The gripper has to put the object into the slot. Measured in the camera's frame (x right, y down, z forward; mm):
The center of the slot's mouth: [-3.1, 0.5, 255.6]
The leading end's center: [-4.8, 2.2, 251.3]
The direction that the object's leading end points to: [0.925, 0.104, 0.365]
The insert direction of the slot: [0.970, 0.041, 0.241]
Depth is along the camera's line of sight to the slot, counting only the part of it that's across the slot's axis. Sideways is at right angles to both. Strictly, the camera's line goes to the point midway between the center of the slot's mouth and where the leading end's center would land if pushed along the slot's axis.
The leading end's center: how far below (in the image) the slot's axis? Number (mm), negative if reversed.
1.8

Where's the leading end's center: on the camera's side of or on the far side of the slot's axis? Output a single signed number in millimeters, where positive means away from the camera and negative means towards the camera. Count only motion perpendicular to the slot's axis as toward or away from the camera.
-3.7

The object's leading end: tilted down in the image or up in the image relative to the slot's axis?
Down

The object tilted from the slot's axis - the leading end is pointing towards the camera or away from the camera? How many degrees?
7° away
